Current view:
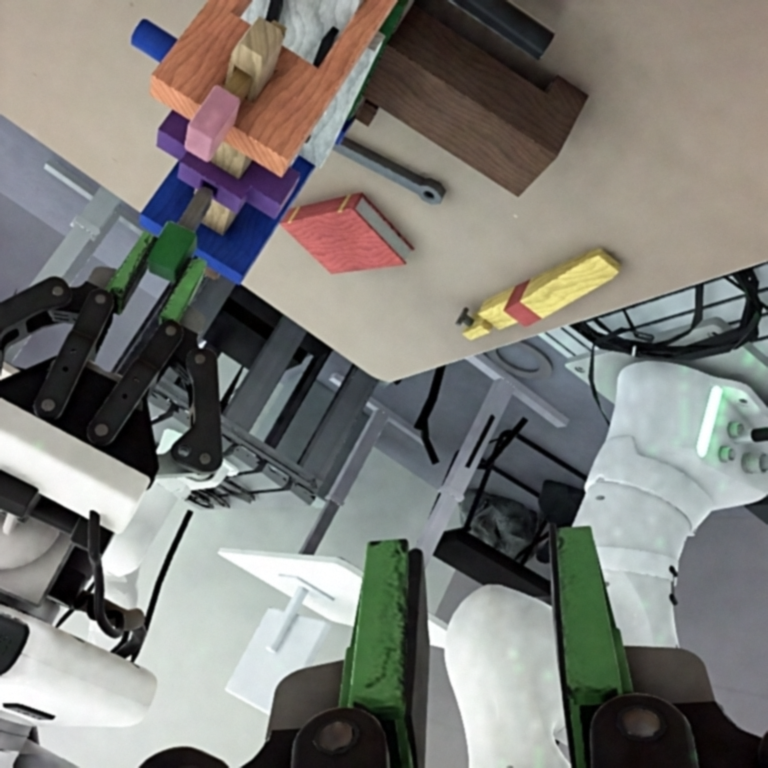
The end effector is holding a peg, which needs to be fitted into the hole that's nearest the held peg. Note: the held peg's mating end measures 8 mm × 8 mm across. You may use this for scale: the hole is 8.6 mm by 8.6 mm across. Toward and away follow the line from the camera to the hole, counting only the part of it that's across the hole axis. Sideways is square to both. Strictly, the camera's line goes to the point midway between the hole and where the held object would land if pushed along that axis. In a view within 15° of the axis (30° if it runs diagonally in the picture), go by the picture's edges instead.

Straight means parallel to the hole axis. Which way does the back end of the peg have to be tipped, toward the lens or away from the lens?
Away from the lens
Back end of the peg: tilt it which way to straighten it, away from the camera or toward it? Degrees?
Away from the camera, 4°
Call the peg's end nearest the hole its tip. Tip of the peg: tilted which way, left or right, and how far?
4° to the left
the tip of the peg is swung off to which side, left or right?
left
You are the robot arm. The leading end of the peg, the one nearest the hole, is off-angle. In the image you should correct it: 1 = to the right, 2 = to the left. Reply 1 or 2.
1
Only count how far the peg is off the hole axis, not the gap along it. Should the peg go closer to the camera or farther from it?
Farther
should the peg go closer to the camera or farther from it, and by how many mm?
farther from the camera, 4.3 mm
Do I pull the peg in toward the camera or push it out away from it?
Push it out away from the camera, 4.3 mm.
